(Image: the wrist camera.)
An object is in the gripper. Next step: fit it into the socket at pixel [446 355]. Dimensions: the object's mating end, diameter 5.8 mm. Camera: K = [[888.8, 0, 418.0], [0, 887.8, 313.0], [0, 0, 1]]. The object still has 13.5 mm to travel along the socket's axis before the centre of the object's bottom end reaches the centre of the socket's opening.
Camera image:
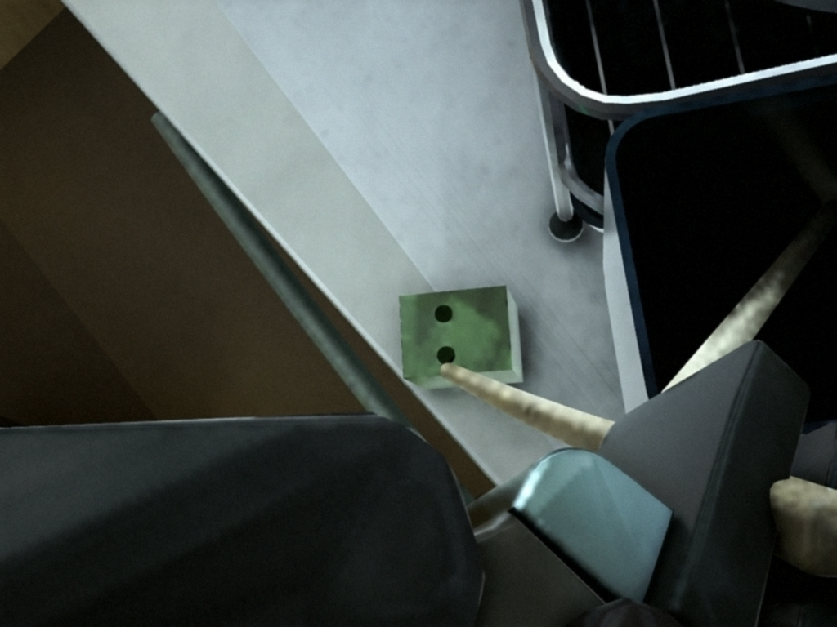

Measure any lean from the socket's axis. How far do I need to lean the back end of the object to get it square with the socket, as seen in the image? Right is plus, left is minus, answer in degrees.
-16.6°
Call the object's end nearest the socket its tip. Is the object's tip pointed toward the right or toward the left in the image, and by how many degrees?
Toward the left, 16.6°
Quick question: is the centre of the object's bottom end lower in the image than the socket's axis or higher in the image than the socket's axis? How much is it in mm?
7.3 mm lower
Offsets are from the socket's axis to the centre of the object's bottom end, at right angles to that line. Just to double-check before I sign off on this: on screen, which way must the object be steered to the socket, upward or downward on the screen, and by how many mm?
Upward, 7.3 mm
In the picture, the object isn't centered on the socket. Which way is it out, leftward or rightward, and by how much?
Rightward, 2.8 mm
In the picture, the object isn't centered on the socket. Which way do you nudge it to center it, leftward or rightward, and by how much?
Leftward, 2.8 mm
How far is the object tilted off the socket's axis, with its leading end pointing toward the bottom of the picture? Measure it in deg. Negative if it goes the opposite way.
-9.6
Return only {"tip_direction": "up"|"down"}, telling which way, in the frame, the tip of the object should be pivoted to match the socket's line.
{"tip_direction": "down"}
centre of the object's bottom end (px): (447, 371)
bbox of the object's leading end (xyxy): [439, 362, 455, 379]
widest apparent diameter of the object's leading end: 17 px
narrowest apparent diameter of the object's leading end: 16 px
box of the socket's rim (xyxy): [437, 346, 455, 364]
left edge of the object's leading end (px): (439, 371)
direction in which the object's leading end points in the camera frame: [-0.09, 0.01, 1.00]
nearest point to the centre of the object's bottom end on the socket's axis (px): (439, 350)
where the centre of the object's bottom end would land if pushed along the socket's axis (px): (454, 375)
